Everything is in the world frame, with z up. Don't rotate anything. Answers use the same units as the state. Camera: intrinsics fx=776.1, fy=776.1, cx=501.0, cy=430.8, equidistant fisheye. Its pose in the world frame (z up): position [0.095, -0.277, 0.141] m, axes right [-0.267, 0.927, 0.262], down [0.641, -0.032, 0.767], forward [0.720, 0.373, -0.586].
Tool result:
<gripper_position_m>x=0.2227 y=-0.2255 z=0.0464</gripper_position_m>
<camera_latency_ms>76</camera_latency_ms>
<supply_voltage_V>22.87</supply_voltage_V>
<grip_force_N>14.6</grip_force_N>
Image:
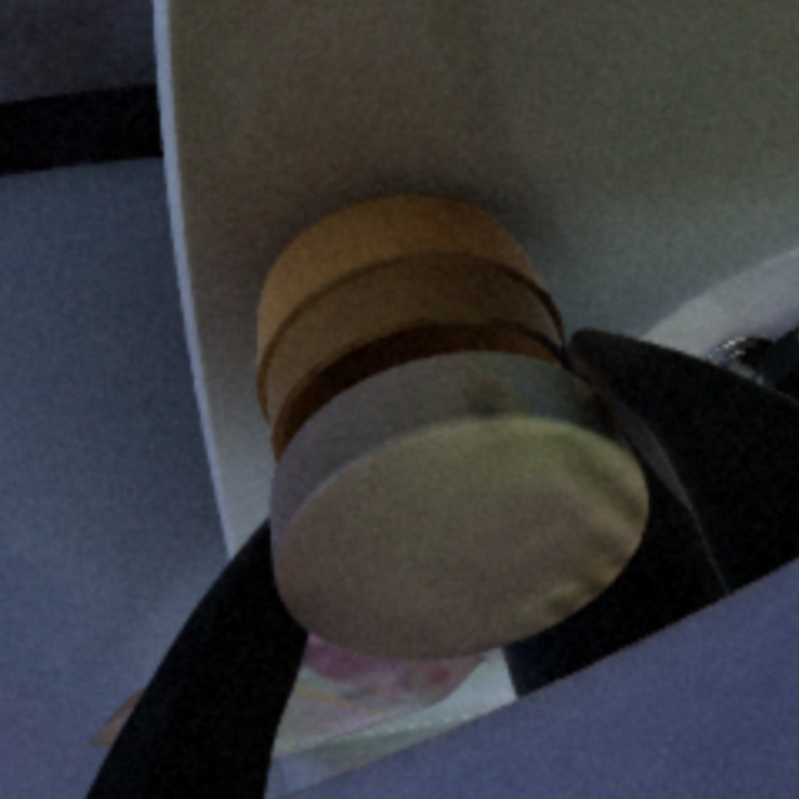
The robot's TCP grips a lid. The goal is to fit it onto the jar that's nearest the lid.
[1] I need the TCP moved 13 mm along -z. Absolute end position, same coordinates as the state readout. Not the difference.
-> x=0.2227 y=-0.2255 z=0.0334
